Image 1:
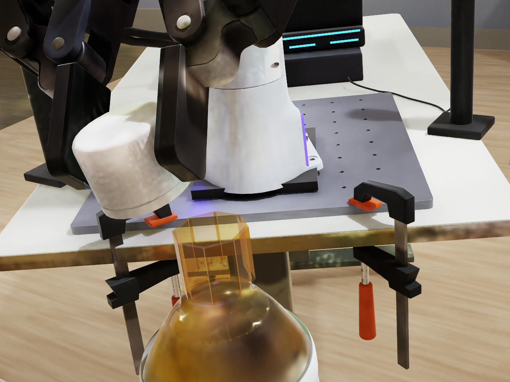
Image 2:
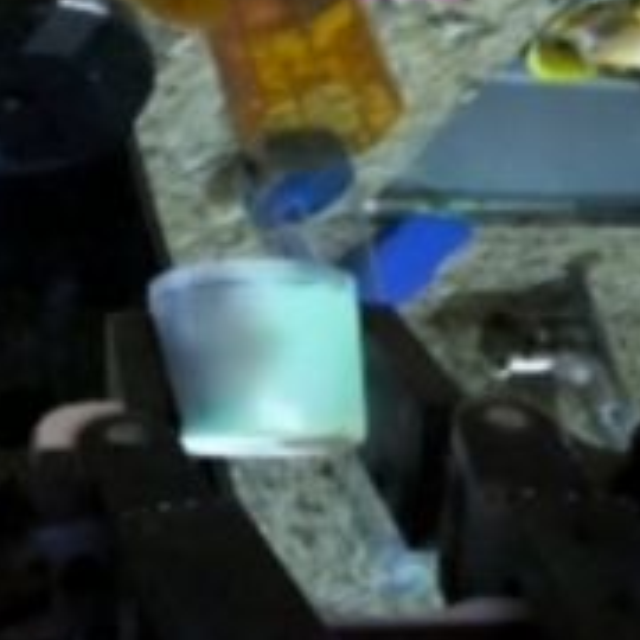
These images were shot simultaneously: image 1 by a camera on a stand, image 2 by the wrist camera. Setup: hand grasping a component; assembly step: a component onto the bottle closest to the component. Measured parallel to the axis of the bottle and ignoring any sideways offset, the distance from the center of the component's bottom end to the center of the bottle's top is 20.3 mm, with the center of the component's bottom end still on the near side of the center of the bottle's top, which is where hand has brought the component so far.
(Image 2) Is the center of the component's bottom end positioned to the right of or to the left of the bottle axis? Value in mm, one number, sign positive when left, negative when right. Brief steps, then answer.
Leading end at (250, 286), bottle at (321, 127)
Gap along the axis ≈ 20.3 mm
Pushed straight on, it lands at (221, 176)
Its miss has a component of 109.2 px left
Scale that way ≈ 6.29 px/mm
Offset = 109.2 / 6.29 = 17.4 mm
=> +17.4
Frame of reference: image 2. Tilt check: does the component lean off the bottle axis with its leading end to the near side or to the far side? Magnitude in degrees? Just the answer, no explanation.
near side, 6°
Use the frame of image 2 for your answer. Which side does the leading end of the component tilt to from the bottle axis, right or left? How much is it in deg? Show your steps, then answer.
Leading end at (250, 286)
20 mm back along its center line: (254, 414)
If it were straight, that would be at (282, 407)
The difference has a component of 29.6 px left
At about 6.74 px/mm, that's 29.6 / 6.74 = 4.4 mm
Its back end leans asin(4.4 / 20) = 13° that way, so its leading end points right
=> right, 13°
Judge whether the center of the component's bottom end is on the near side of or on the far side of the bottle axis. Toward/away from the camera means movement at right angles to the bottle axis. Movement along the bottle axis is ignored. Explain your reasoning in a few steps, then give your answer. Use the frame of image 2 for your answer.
Image 2: leading end at (250, 286), bottle at (321, 127)
Image 1: leading end at (147, 189), bottle at (209, 229)
Let g be the gap along the axis, d the offset away from image 2's camera, and s the offset to the right in image 2
s ≈ -17.4 mm
In image 2 it looks 20.1 mm out along the axis: 0.87 g + 0.49 d + 0.03 s = 20.1
In image 1 it looks 16.0 mm out along the axis: 0.89 g - 0.46 d - 0.04 s = 16.0
Solving: g = 20.3 mm, d = 6.0 mm
=> far side
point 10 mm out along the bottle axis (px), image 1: (205, 203)
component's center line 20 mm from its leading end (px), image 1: (121, 137)
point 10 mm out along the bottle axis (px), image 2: (338, 181)
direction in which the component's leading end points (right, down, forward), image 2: [0.02, -0.95, 0.32]
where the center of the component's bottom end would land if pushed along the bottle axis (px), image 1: (158, 243)
